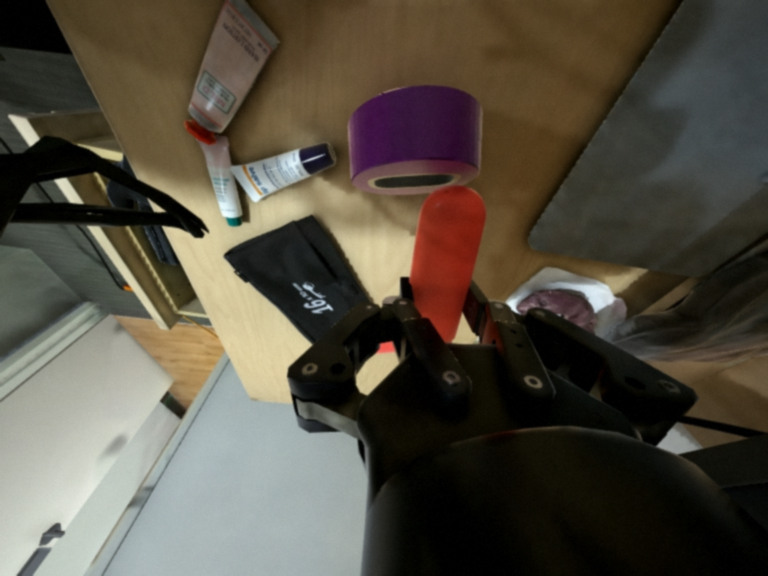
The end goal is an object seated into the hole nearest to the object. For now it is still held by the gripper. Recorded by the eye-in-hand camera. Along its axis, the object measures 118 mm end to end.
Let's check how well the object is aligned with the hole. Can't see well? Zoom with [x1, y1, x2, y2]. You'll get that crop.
[290, 70, 630, 410]
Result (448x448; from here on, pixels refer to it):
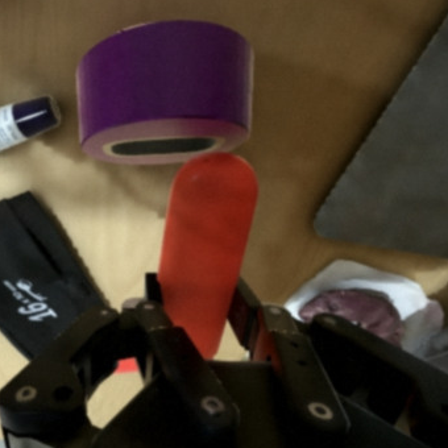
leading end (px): (220, 153)
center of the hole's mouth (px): (162, 147)
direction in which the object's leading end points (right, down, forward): [0.01, -0.79, -0.61]
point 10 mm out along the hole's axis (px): (162, 173)
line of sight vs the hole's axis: 76 degrees
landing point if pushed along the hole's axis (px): (221, 142)
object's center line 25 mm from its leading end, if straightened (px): (219, 219)
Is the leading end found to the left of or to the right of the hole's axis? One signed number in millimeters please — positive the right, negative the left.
23
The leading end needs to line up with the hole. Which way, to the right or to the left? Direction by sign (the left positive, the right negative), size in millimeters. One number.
23
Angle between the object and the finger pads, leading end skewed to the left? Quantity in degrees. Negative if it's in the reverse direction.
0
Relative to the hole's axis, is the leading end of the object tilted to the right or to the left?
right
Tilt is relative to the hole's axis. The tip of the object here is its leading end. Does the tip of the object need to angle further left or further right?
Further left
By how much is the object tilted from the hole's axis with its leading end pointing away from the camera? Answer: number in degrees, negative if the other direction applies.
-26
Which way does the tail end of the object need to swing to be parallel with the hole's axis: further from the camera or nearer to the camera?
nearer
